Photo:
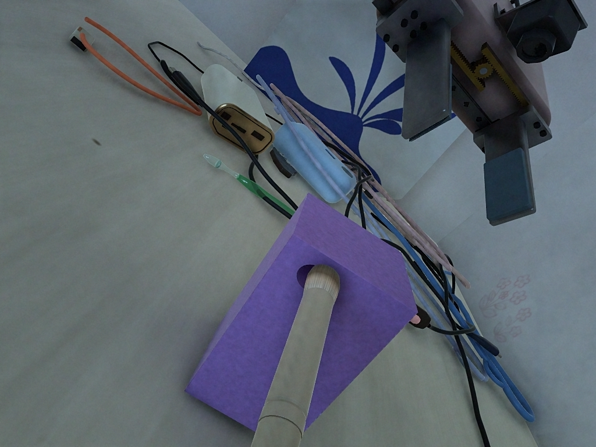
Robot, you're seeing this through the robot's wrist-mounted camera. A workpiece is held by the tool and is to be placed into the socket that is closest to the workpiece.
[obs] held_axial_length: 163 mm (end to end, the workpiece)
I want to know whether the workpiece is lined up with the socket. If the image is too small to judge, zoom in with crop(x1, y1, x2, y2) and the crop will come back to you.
crop(270, 220, 410, 360)
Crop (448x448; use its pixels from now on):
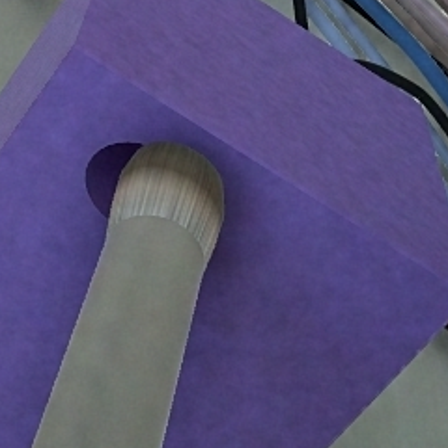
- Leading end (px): (180, 166)
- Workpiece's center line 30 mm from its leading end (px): (110, 404)
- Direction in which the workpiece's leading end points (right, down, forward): [0.23, -0.47, 0.85]
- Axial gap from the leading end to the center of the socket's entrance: 0.9 mm
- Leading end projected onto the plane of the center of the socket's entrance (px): (181, 162)

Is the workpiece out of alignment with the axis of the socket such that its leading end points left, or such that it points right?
Right

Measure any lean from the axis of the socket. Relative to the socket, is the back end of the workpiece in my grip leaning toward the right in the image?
No

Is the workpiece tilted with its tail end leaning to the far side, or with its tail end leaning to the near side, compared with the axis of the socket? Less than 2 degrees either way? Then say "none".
Far side

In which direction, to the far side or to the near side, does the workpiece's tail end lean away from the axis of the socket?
Far side

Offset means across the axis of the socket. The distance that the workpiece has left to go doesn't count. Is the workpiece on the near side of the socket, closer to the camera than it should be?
Yes

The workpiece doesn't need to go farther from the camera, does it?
Yes, it does.
